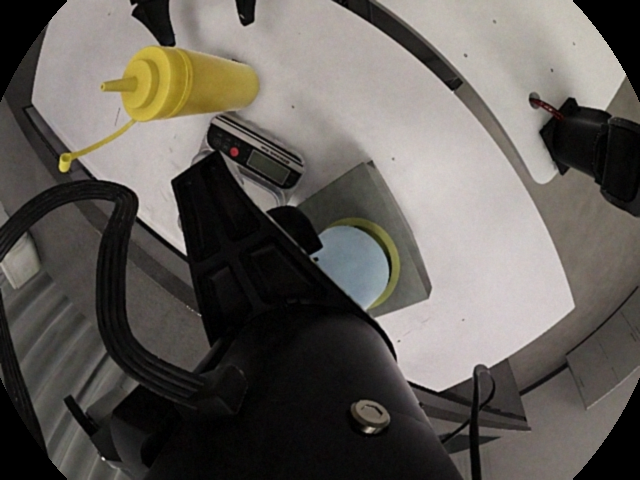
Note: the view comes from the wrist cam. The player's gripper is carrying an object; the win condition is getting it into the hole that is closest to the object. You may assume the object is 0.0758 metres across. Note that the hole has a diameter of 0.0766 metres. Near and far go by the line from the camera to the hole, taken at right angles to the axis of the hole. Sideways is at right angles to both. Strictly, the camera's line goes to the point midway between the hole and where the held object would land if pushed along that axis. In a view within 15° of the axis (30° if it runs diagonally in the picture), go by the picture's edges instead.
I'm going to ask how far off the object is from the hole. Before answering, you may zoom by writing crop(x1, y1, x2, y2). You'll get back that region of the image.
crop(270, 170, 430, 330)
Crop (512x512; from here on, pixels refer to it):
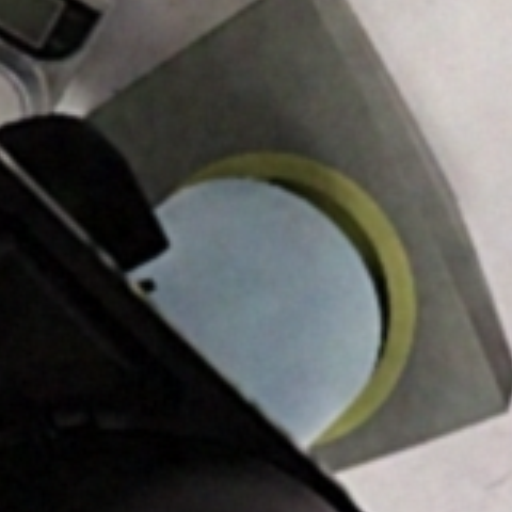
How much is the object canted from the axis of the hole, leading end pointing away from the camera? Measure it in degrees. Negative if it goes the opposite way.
-9
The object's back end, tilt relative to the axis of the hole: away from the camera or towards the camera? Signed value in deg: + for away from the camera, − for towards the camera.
9
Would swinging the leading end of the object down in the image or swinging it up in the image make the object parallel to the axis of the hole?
down
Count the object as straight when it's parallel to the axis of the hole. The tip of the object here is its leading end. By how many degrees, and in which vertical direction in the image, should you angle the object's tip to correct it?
11° down
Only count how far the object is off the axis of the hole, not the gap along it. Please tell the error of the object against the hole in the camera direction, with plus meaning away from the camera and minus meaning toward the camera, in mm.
-4 mm
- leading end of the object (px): [248, 310]
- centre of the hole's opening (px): [263, 305]
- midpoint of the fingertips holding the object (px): [132, 416]
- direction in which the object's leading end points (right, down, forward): [0.54, -0.32, 0.78]
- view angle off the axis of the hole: 26°
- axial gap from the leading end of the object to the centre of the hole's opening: 18 mm
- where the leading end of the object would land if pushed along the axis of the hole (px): [273, 299]
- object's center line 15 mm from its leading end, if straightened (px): [224, 321]
